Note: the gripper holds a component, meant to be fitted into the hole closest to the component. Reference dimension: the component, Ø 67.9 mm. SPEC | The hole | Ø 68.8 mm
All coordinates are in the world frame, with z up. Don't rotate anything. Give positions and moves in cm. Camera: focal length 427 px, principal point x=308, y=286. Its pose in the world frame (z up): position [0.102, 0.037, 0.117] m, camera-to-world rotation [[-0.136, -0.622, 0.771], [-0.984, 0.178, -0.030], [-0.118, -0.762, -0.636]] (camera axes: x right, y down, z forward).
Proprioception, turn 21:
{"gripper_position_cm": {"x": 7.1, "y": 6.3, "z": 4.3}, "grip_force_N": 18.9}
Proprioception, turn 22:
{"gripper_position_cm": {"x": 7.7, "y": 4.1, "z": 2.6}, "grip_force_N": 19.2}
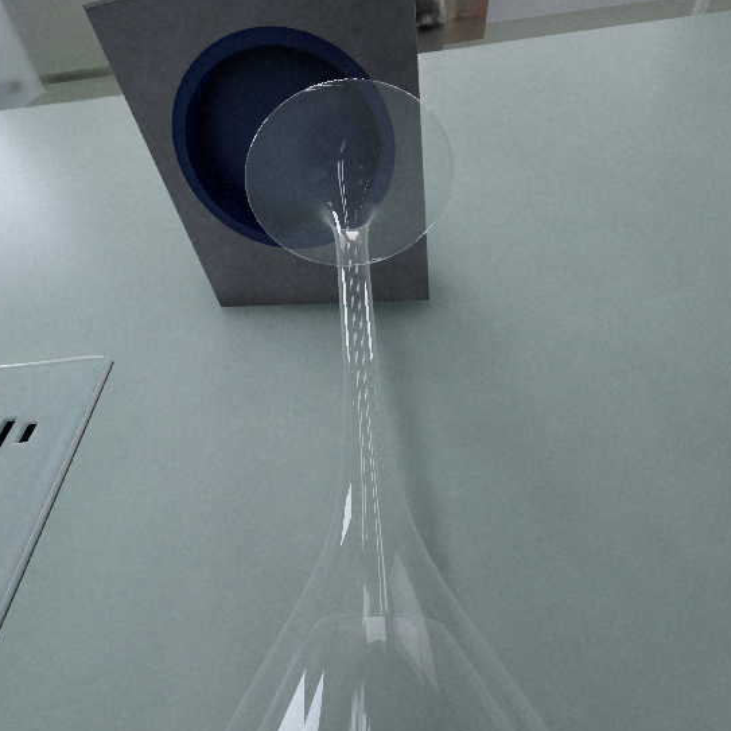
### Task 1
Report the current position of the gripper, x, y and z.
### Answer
{"x": 7.7, "y": 4.1, "z": 2.6}
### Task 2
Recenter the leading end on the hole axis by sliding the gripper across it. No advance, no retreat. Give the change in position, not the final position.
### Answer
{"x": 0.8, "y": 2.3, "z": 0.8}
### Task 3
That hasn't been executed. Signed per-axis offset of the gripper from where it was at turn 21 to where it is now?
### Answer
{"x": 0.6, "y": -2.2, "z": -1.7}
